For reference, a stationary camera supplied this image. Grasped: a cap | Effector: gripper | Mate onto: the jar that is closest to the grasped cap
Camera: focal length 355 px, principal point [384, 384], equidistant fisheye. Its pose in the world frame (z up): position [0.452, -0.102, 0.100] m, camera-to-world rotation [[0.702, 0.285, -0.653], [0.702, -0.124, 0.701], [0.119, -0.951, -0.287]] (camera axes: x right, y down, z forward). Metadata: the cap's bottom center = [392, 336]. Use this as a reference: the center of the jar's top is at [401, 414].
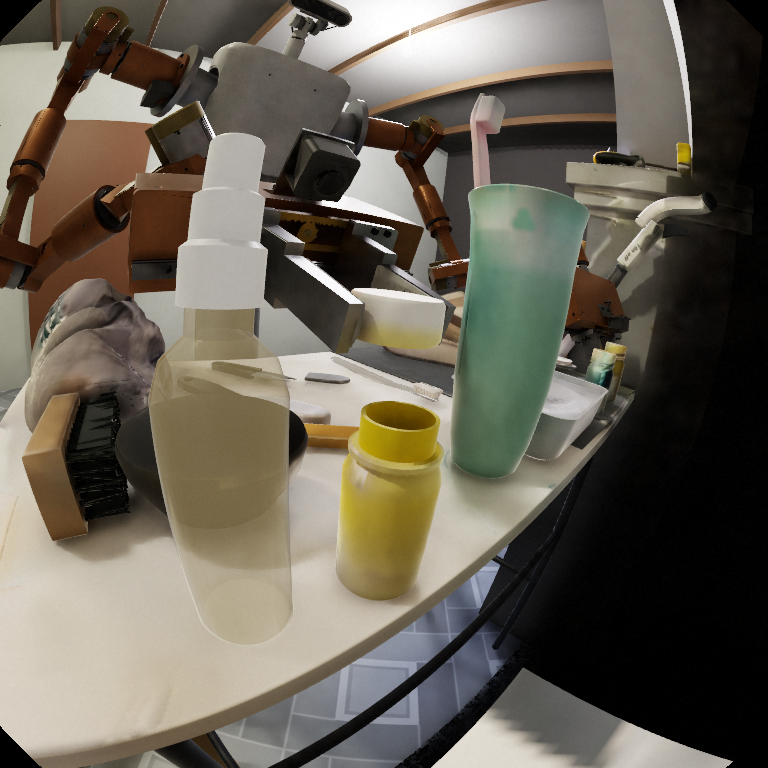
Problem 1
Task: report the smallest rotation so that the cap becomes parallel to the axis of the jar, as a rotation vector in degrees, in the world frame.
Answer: [-1, -2, 0]

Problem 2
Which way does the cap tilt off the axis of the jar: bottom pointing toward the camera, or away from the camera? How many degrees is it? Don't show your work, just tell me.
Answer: Away, 2 degrees

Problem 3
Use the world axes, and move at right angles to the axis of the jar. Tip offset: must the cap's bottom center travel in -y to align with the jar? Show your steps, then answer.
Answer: Move right ≈ 6.1 mm, along [0.75, 0.66, 0.00]
Move away from the camera ≈ -7.1 mm, along [-0.66, 0.75, 0.00]
y: 6.1 × 0.66 + -7.1 × 0.75 = -1.3 mm
So: Yes

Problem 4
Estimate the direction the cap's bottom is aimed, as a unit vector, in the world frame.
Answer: [-0.04, 0.02, -1.00]

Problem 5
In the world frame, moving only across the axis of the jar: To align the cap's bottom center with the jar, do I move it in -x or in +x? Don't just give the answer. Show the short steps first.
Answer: Move right ≈ 6.1 mm, along [0.75, 0.66, 0.00]
Move away from the camera ≈ -7.1 mm, along [-0.66, 0.75, 0.00]
x: 6.1 × 0.75 + -7.1 × -0.66 = 9.3 mm
So: +x

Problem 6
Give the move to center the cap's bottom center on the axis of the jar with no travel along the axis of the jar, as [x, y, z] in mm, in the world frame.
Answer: [9.3, -1.4, 0.0]

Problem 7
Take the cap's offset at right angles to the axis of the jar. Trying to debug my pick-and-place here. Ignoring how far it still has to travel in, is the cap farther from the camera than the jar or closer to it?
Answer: Farther

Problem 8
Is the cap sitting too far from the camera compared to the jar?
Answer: Yes
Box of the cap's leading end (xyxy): [344, 326, 440, 349]
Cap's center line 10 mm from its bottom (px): [396, 306]
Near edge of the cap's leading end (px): [389, 347]
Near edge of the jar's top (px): [399, 431]
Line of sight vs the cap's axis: 79 degrees
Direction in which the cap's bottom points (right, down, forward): [-0.13, 0.94, 0.33]
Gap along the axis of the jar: 23.7 mm
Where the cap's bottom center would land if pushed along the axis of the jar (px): [383, 405]
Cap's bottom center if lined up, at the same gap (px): [411, 342]
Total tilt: 3 degrees
